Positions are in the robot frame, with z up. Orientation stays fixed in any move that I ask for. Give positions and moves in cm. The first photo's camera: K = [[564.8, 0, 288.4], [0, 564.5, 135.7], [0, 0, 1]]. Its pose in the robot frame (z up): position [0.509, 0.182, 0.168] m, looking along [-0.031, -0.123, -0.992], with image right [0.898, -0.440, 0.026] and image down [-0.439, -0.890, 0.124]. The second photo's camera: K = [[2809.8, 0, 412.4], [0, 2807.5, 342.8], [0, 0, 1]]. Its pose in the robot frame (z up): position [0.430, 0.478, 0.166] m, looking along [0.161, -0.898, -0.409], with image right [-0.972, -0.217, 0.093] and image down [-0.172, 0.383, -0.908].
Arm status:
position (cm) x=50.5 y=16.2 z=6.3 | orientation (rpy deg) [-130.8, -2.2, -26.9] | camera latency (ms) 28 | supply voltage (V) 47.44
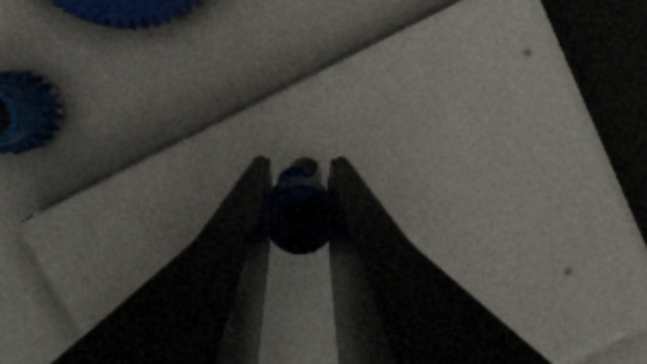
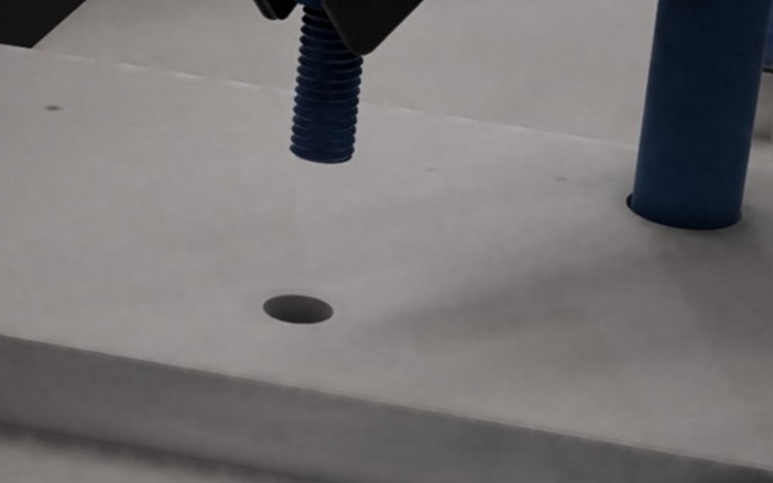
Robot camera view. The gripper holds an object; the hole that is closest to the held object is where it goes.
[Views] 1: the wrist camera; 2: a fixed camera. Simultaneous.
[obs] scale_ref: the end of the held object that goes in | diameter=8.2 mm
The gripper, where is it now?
x=50.5 y=16.2 z=6.3

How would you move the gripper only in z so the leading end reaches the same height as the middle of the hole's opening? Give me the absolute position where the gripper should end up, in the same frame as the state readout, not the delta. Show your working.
Now at x=50.5 y=16.2 z=6.3
Move by x=0.0 y=0.0 z=-2.3
x: 50.5 + 0.0 = 50.5
y: 16.2 + 0.0 = 16.2
z: 6.3 - 2.3 = 4.0
=> x=50.5 y=16.2 z=4.0
